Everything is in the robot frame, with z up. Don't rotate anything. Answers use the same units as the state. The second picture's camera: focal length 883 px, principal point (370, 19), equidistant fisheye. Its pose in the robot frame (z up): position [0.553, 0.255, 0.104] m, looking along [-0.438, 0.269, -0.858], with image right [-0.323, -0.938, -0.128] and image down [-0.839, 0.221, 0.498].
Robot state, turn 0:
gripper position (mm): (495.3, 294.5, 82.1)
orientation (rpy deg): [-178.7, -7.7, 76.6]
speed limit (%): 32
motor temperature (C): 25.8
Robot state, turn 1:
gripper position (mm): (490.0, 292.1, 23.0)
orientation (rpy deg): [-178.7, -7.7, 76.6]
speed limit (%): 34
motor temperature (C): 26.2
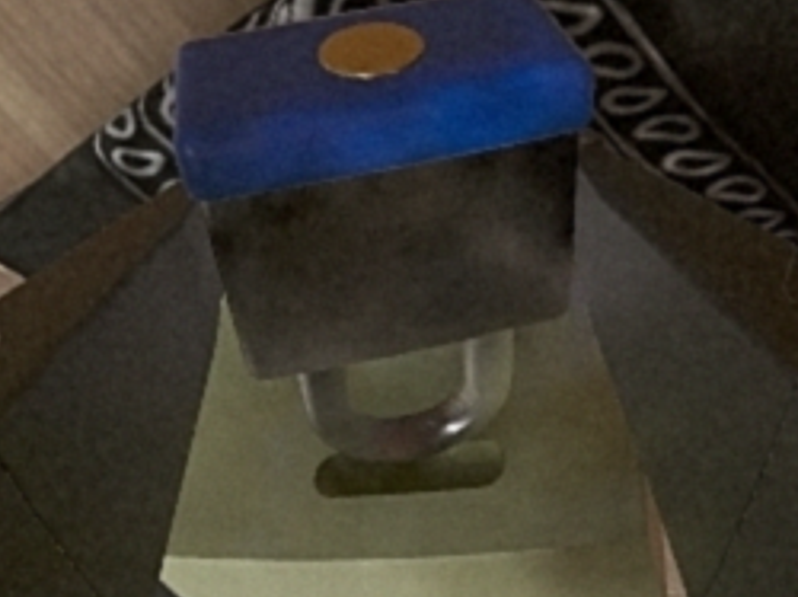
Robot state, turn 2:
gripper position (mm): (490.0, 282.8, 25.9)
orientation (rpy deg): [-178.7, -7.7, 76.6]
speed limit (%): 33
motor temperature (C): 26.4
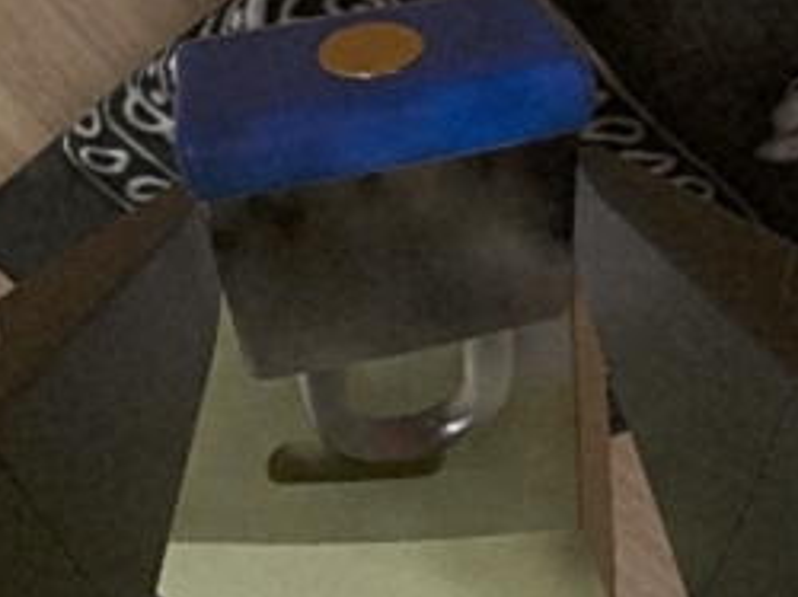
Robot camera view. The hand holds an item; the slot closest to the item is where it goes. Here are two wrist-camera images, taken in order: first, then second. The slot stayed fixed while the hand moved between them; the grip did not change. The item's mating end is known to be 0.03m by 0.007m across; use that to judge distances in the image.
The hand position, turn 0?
(495.3, 294.5, 82.1)
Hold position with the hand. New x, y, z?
(490.0, 282.8, 25.9)
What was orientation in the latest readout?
[-178.7, -7.7, 76.6]
